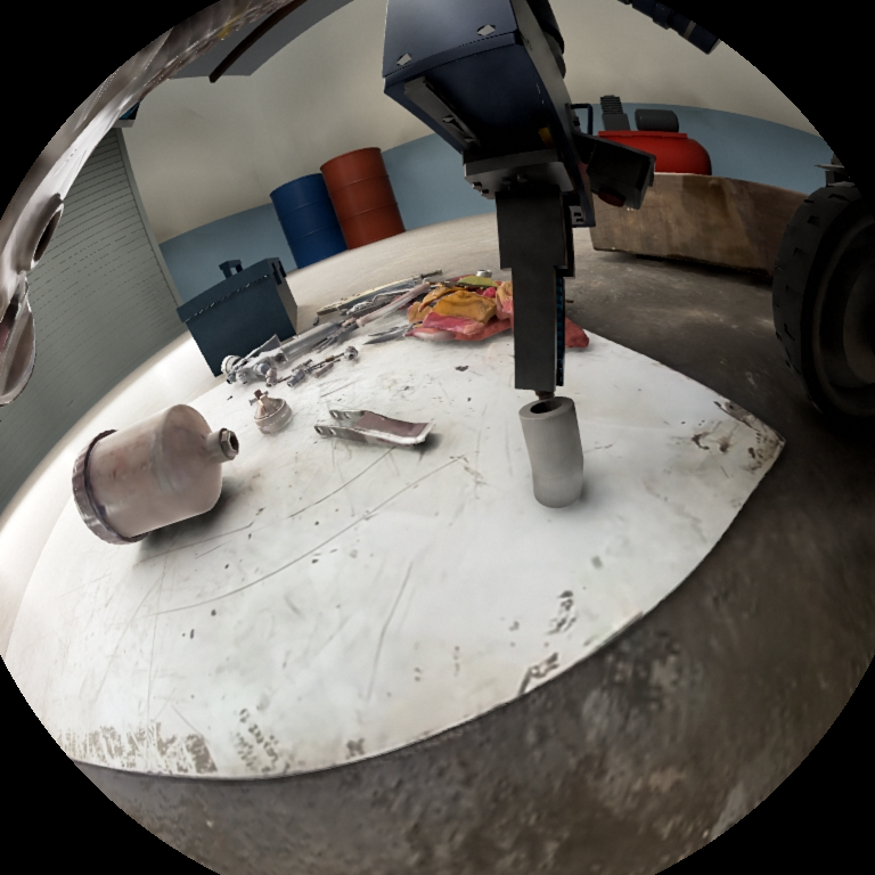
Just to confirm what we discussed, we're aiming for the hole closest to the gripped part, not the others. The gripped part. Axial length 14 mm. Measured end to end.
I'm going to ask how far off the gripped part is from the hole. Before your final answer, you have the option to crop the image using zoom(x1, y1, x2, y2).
zoom(480, 340, 600, 460)
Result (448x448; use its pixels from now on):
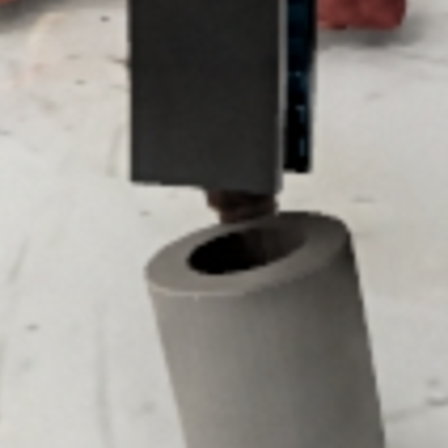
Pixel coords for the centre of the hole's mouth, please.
(246, 249)
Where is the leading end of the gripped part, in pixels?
(249, 217)
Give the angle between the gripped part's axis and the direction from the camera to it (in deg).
85°
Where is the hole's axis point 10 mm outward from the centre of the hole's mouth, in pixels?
(227, 166)
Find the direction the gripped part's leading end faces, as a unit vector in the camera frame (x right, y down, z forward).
[0.29, 0.95, 0.10]
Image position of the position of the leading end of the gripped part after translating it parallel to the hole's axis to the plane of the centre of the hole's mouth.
(253, 233)
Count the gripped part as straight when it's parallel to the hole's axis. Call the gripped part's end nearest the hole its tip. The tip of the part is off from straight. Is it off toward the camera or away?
toward
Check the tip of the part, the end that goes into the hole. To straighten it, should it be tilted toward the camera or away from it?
Away from it
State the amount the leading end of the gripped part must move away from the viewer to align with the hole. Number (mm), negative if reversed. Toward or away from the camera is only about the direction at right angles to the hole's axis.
-5.0
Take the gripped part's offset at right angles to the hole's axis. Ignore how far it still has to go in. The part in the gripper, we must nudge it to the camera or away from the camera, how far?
To the camera, 5.0 mm.
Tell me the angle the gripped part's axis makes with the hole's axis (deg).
13°
